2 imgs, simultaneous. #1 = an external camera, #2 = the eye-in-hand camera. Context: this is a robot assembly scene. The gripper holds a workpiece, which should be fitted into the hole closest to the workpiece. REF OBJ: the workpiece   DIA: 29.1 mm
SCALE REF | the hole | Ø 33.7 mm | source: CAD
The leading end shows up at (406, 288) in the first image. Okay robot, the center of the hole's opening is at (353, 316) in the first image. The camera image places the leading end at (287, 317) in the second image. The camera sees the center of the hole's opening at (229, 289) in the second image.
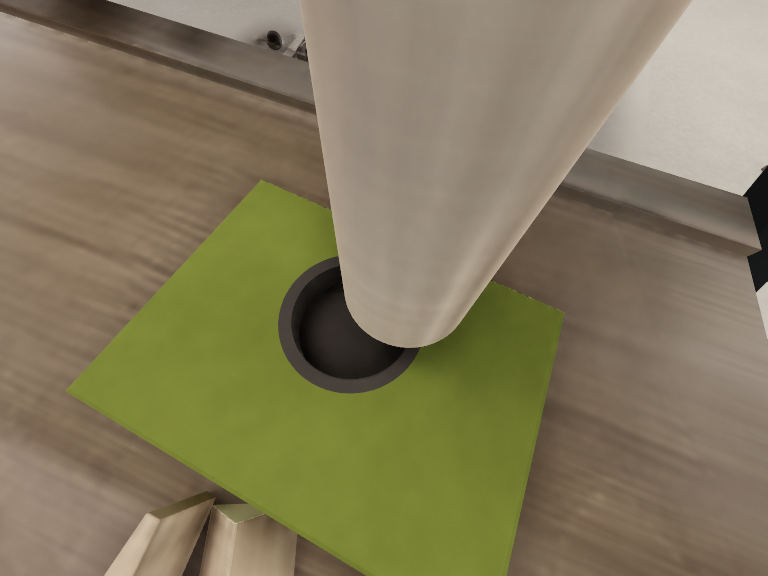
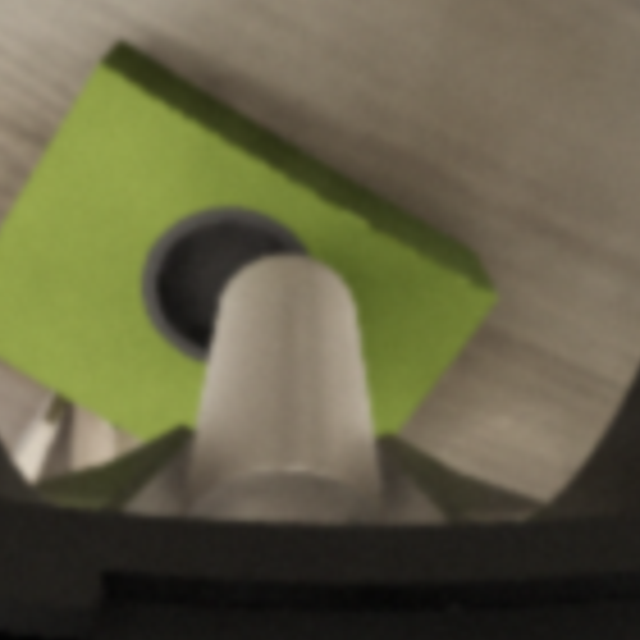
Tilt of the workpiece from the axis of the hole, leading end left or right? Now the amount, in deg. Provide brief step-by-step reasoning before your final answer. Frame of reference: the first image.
Leading end at (406, 288)
30 mm back along its center line: (428, 193)
If it were straight, that would be at (433, 200)
The difference has a component of 5.3 px left
At about 6.74 px/mm, that's 5.3 / 6.74 = 0.8 mm
Its tail end leans asin(0.8 / 30) = 2° that way, so its leading end points right
Answer: 2° right

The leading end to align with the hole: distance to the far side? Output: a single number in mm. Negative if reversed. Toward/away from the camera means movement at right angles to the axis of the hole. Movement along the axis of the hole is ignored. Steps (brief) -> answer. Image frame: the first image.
The first image: leading end at (406, 288), hole at (353, 316)
The second image: leading end at (287, 317), hole at (229, 289)
Let g be the gap along the axis, d the offset away from the first image's camera, and s the offset to the right in the first image
s ≈ 12.6 mm
In the first image it looks 5.7 mm out along the axis: 0.34 g + 0.92 d - 0.2 s = 5.7
In the second image it looks 4.6 mm out along the axis: 0.4 g - 0.91 d + 0.09 s = 4.6
Solving: g = 15.7 mm, d = 3.1 mm
Answer: -3.1

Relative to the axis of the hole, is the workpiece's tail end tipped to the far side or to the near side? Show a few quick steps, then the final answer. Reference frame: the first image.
If it were straight, the workpiece would be seen about 27° from end-on
It's seen about 29° from end-on
Its tail end leans 29 - 27 = 2° to the far side, so its leading end points to the near side
Answer: far side

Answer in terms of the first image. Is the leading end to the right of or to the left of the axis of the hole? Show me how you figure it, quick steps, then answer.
Leading end at (406, 288), hole at (353, 316)
Gap along the axis ≈ 15.8 mm
Pushed straight in, it lands at (398, 312)
Its miss has a component of 44.8 px right
Scale that way ≈ 3.55 px/mm
Offset = 44.8 / 3.55 = 12.6 mm
Answer: right
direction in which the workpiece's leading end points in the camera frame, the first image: [-0.05, 0.47, 0.88]
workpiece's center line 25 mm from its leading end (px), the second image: (285, 365)
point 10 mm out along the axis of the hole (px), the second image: (227, 307)
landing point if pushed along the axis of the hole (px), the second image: (286, 288)
